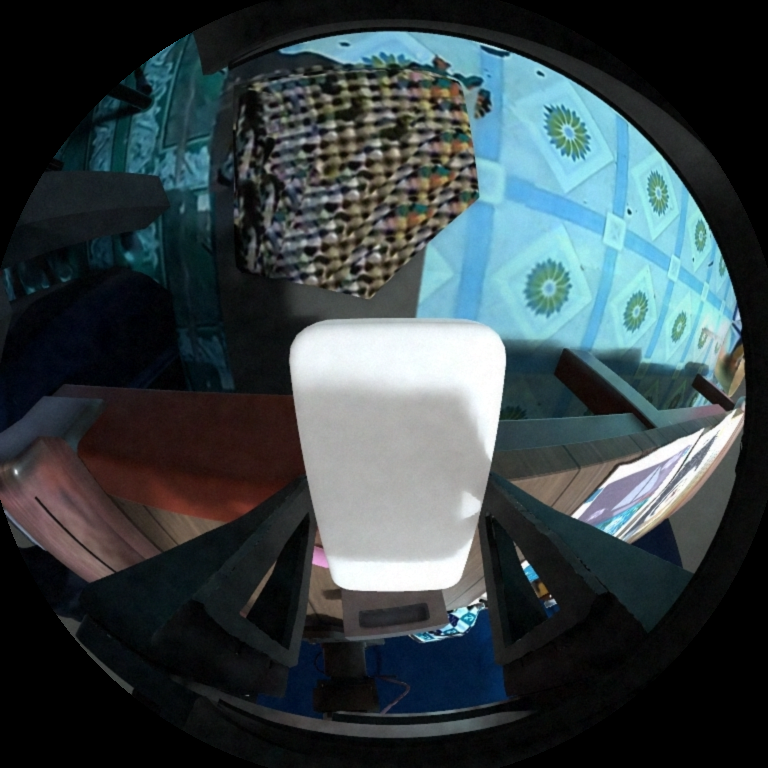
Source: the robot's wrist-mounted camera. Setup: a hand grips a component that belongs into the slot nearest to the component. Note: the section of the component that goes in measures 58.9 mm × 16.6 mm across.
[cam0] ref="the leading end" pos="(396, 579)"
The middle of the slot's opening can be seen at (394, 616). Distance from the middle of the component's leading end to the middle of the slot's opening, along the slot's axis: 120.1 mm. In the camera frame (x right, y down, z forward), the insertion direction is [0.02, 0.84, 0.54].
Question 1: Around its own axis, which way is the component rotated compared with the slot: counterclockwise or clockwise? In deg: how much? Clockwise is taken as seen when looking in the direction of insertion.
clockwise, 8 deg
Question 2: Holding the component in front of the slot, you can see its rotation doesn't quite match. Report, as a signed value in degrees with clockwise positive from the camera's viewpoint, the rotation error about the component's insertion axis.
+8 degrees
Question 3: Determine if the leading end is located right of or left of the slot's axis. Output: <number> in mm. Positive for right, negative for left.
0.2
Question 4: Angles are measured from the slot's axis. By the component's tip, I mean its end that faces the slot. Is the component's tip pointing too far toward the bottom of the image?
Yes
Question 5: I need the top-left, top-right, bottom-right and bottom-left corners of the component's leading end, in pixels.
(346, 565), (446, 564), (450, 589), (343, 590)
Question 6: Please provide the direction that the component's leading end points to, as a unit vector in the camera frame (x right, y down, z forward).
[0.02, 0.94, 0.33]
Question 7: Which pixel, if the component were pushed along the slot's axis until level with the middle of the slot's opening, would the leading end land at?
(394, 616)
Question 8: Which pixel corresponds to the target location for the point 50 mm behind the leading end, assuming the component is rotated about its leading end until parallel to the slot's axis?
(398, 537)
